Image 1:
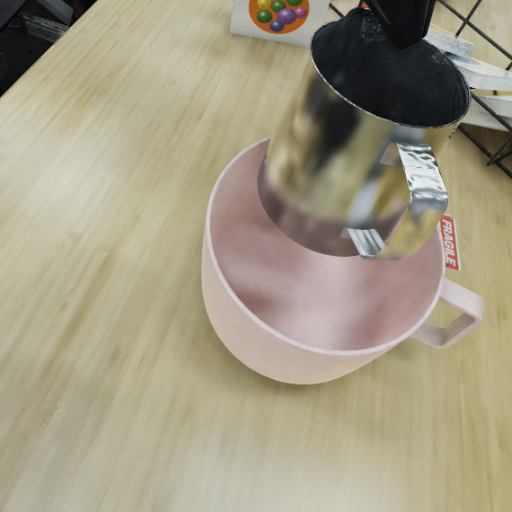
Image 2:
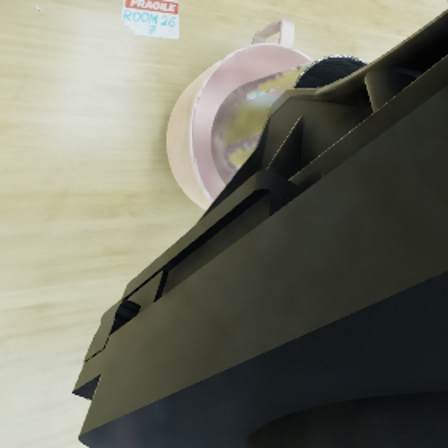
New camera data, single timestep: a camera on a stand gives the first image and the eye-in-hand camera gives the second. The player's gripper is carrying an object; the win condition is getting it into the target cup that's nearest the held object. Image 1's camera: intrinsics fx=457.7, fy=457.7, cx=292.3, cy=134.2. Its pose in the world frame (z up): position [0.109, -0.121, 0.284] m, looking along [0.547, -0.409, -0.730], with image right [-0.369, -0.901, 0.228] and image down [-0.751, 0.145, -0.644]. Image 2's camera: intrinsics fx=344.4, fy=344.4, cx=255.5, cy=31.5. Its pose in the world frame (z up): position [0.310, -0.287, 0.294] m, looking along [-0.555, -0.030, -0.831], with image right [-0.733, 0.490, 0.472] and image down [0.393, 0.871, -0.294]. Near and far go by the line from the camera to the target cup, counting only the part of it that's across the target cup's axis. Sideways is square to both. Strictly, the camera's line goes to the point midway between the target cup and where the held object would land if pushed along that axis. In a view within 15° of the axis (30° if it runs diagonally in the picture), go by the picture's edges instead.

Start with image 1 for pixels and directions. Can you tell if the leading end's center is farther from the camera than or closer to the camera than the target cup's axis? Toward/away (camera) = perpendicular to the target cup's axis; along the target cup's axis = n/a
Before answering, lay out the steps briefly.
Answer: Image 1: leading end at (327,193), target cup at (330,223)
Image 2: leading end at (266,139), target cup at (280,132)
Let g be the gap along the axis, d the offset away from image 1's camera, and s the offset to the right in image 1
s ≈ -8.5 mm
In image 1 it looks 12.9 mm out along the axis: 0.57 g + 0.82 d + 0.03 s = 12.9
In image 2 it looks -9.3 mm out along the axis: 0.53 g - 0.79 d + 0.31 s = -9.3
Solving: g = 5.6 mm, d = 12.2 mm
=> Farther
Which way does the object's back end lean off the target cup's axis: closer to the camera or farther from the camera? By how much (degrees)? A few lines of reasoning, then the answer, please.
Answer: If it were straight, the object would be seen about 38° from end-on
It's seen about 42° from end-on
Its back end leans 42 - 38 = 4° farther from the camera, so its leading end points closer to the camera
=> 4 degrees farther
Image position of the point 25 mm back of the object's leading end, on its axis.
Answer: (343,162)
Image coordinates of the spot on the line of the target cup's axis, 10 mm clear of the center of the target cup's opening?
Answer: (335,213)
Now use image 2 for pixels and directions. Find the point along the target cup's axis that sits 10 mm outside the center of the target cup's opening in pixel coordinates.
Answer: (288,131)
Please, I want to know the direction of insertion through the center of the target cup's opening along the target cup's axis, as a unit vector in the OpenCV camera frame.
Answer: [-0.47, 0.29, 0.83]
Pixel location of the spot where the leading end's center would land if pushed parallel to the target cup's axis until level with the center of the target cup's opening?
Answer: (262,139)
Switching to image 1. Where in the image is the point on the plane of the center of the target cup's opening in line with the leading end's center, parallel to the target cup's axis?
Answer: (324,198)
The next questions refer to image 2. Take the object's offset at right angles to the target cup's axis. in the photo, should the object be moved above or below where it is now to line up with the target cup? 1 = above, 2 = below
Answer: 1
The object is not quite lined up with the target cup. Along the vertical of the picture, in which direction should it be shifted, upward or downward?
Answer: Upward
